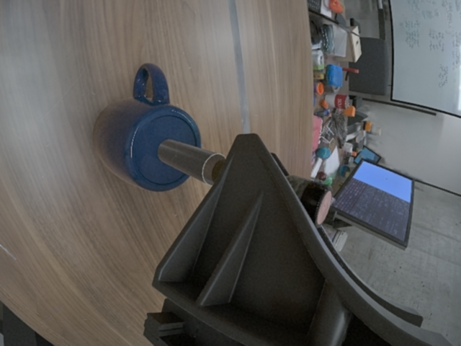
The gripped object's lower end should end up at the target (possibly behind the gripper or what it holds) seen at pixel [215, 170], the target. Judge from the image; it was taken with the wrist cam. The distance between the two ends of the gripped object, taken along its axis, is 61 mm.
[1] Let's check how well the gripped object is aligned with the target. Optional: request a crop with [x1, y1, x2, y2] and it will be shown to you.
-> [180, 120, 280, 220]
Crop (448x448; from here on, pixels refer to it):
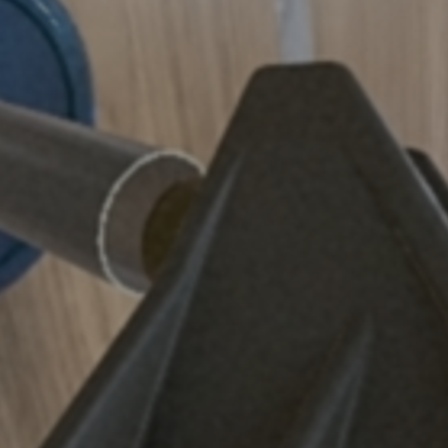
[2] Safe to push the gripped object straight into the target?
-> No. Move the gripped object 2.2 mm nearer to the camera. Then slide it straight in.
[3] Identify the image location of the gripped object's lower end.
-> (186, 236)
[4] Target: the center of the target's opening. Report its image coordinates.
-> (160, 225)
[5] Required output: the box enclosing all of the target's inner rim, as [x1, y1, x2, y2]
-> [104, 155, 211, 292]
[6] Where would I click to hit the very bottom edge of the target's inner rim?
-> (134, 291)
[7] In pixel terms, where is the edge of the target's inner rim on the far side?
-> (205, 243)
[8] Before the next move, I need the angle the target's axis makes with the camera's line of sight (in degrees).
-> 44 degrees
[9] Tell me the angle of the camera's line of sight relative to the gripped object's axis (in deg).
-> 46 degrees
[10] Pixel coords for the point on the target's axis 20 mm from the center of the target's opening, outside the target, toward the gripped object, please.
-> (276, 270)
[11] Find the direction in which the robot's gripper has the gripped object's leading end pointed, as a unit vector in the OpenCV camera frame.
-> [-0.71, -0.24, 0.66]
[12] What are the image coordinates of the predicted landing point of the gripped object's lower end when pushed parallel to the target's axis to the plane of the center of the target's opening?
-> (171, 230)
